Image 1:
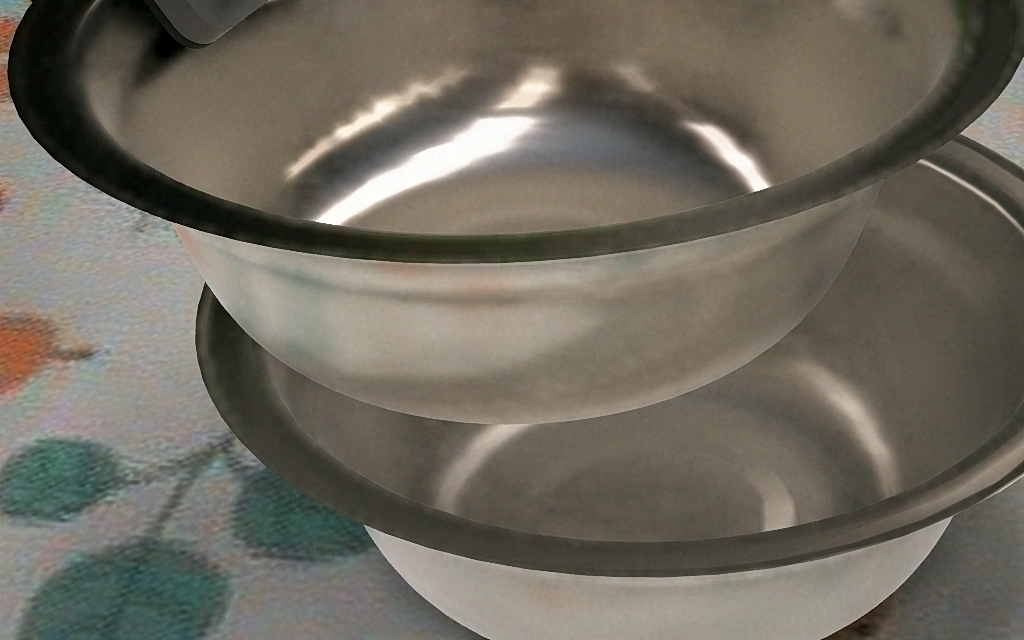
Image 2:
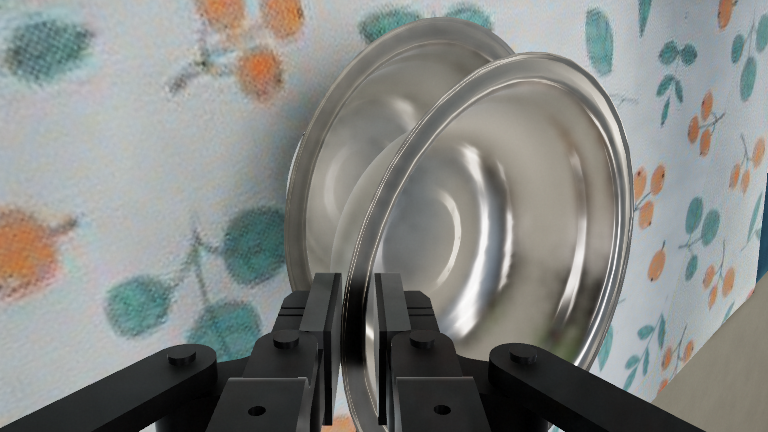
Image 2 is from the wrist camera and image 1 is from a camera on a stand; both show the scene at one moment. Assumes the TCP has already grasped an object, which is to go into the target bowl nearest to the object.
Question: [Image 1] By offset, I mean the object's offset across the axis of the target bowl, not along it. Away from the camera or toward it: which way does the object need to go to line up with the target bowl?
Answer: away

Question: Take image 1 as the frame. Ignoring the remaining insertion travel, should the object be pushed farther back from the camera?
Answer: Yes.

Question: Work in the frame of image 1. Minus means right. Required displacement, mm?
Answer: -18 mm
